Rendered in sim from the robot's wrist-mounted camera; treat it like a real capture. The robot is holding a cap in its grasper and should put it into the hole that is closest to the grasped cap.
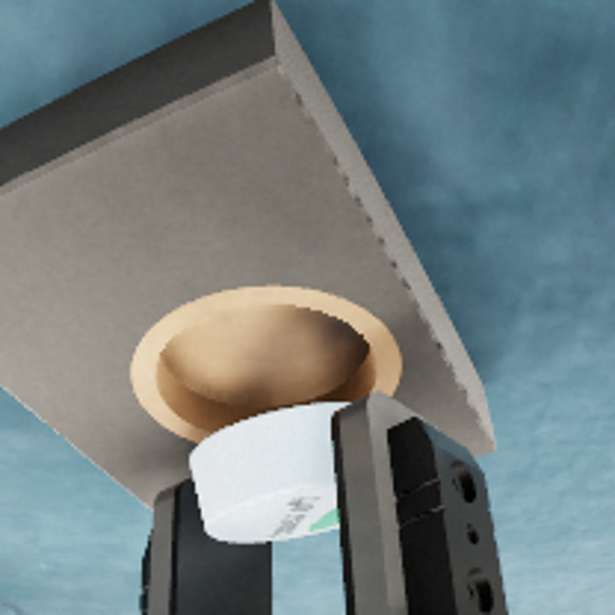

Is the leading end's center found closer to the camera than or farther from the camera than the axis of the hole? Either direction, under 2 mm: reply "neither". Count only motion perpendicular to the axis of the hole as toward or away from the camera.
Farther
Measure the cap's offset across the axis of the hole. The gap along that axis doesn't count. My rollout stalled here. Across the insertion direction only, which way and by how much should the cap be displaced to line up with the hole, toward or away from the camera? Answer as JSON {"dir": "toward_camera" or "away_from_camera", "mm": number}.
{"dir": "toward_camera", "mm": 8.2}
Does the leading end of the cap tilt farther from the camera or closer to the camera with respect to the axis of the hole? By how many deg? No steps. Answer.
Closer, 15°
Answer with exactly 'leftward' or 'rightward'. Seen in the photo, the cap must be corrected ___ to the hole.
leftward
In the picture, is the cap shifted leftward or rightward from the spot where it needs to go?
It's shifted rightward.
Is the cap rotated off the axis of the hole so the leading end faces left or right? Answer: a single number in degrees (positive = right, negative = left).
-9
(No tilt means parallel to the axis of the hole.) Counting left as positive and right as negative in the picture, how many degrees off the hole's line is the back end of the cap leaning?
-9°
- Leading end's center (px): (290, 443)
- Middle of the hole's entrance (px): (266, 379)
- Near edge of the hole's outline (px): (261, 304)
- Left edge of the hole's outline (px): (156, 384)
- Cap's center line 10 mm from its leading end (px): (302, 501)
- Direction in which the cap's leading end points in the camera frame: [-0.17, -0.85, 0.50]
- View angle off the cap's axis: 72°
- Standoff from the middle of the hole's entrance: 7.0 mm
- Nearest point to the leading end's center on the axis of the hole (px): (267, 415)
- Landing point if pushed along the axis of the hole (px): (288, 408)
